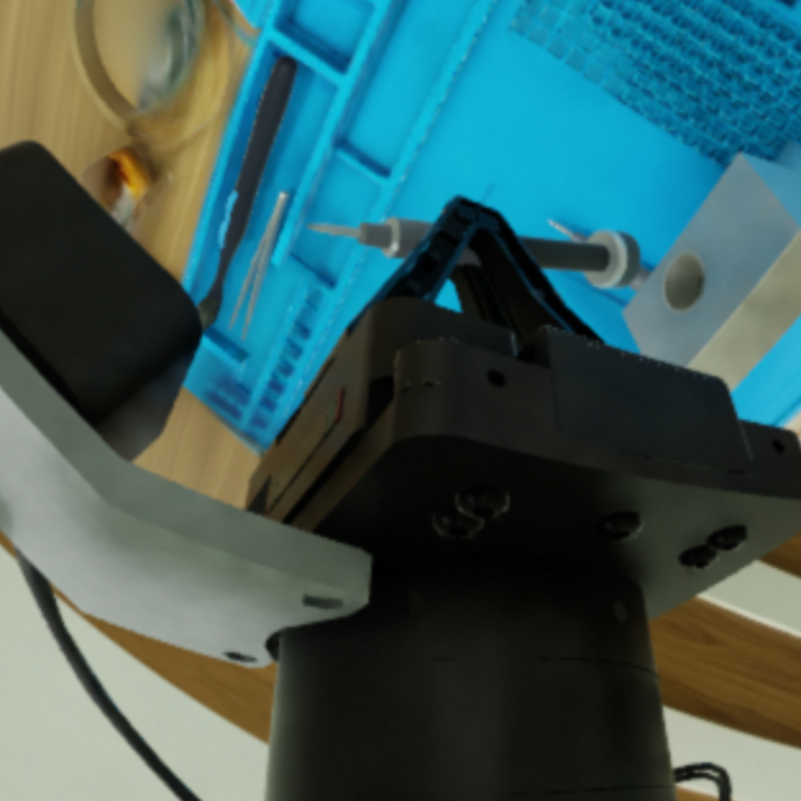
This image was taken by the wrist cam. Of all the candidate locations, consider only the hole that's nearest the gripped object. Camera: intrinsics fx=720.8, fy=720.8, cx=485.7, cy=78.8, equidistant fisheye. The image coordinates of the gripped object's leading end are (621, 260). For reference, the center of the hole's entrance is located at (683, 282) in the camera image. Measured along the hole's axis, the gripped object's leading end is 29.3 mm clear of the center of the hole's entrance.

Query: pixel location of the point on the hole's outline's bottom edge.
(677, 310)
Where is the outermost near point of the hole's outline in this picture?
(702, 285)
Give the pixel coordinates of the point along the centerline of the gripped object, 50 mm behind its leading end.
(484, 247)
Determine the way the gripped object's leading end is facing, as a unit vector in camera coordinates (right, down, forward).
[0.81, 0.22, 0.55]
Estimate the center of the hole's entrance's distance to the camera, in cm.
23.8 cm
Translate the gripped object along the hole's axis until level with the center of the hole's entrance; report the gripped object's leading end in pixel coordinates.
(692, 274)
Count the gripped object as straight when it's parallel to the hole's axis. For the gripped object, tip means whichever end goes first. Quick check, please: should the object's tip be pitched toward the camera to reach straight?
Yes
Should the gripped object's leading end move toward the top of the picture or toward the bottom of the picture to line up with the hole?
Down
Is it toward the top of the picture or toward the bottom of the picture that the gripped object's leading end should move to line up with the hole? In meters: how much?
Down, 0.003 m
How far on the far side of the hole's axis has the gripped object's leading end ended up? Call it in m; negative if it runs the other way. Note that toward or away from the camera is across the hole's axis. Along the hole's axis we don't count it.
-0.004
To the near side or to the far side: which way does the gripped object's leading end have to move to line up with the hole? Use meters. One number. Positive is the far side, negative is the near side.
0.004
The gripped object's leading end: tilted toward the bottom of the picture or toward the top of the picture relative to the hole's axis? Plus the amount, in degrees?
Up, 5 deg
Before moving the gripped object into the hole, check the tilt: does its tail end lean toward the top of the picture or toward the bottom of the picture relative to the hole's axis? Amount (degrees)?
Down, 5 deg
